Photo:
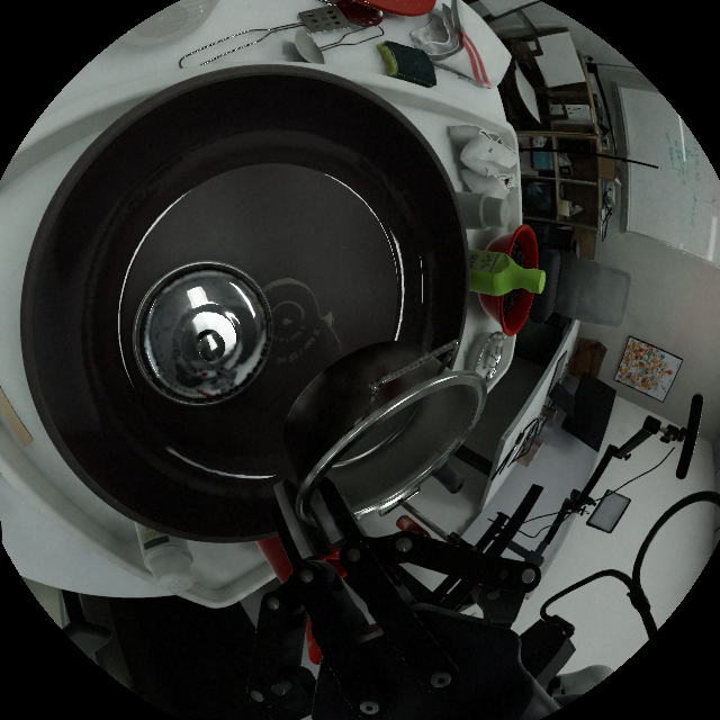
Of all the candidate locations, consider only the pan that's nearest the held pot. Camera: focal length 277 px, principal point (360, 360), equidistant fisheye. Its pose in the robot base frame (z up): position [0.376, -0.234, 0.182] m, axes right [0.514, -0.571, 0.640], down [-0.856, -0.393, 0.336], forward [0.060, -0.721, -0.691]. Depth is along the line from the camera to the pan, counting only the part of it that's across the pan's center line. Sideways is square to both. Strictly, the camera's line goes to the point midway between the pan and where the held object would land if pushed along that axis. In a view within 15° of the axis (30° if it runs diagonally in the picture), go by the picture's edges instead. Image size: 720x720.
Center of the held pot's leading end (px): (362, 411)
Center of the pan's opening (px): (328, 348)
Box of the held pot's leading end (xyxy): [283, 338, 428, 464]
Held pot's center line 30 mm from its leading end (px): (396, 455)
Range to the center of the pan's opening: 15.6 cm
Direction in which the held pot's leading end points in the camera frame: [-0.51, -0.57, 0.65]
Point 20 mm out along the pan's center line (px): (350, 360)
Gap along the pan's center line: 34 mm
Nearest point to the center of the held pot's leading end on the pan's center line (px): (369, 370)
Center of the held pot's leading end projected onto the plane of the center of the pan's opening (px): (325, 384)

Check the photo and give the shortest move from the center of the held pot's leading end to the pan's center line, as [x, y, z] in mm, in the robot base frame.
[19.2, 12.0, 0.0]

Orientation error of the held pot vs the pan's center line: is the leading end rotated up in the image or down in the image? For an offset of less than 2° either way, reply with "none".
Up

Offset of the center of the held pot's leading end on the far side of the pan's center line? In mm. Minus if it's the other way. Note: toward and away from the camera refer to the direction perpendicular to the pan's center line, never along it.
+13

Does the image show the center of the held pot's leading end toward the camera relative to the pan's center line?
No
